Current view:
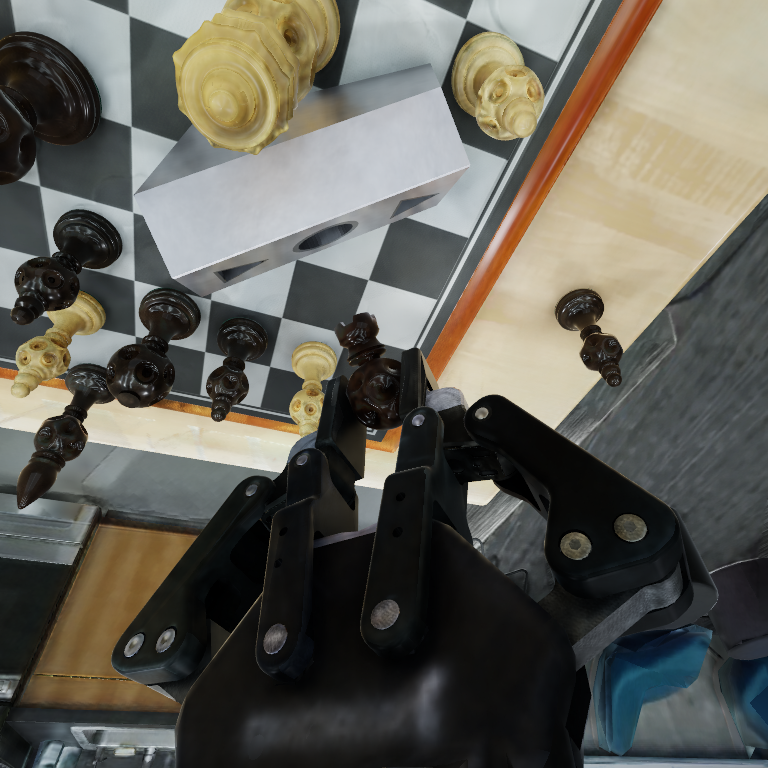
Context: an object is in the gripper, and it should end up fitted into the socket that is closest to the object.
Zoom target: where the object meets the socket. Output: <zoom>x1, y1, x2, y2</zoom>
<zoom>240, 180, 540, 480</zoom>
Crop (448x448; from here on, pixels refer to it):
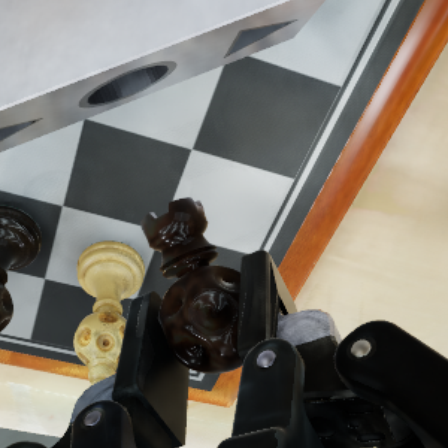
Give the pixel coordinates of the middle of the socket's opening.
(127, 85)
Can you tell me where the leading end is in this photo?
(169, 210)
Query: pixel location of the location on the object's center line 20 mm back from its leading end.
(198, 282)
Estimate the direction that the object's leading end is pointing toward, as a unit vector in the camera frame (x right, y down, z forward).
[-0.37, -0.92, 0.15]
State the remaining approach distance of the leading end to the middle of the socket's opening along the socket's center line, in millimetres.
33.1 mm
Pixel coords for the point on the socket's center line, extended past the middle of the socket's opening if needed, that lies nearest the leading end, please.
(179, 207)
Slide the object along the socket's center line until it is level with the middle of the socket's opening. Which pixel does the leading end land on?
(117, 87)
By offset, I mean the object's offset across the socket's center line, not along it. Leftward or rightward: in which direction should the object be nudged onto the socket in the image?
Rightward
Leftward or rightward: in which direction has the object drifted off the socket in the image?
Leftward
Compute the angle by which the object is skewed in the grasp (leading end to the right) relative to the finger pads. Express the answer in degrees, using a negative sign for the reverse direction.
-4
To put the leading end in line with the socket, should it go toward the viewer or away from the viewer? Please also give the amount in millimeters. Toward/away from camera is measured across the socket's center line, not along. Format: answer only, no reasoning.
away, 2.0 mm
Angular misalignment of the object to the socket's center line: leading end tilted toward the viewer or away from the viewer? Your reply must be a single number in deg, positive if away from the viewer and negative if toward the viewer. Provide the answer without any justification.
+15
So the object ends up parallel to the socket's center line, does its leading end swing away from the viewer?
no
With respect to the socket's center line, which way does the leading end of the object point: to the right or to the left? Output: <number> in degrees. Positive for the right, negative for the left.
+1
